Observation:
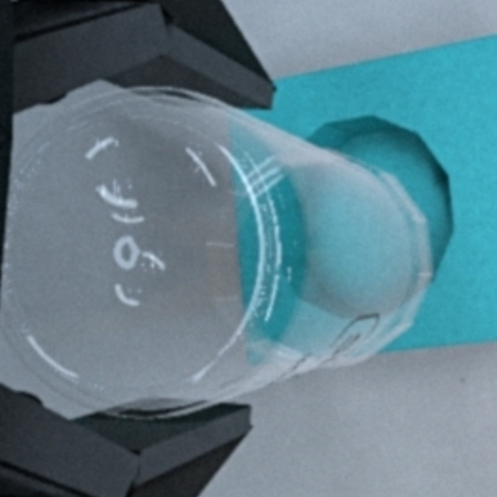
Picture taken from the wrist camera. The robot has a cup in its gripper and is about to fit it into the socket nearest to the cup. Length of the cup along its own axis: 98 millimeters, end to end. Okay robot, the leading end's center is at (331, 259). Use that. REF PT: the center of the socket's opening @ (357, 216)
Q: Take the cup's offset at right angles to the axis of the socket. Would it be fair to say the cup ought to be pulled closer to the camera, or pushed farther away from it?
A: pulled
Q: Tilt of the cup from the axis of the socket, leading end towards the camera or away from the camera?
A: Away
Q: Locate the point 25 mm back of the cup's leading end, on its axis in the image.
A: (298, 258)
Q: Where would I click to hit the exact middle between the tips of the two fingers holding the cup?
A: (228, 254)
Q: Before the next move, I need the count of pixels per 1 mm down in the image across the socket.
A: 2.7
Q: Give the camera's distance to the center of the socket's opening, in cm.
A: 24.0 cm
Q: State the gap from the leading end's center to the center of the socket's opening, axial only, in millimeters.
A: 5.9
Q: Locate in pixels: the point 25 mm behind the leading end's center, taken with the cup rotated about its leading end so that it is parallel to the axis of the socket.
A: (289, 257)
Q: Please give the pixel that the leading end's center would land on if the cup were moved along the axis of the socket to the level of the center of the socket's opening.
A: (340, 260)
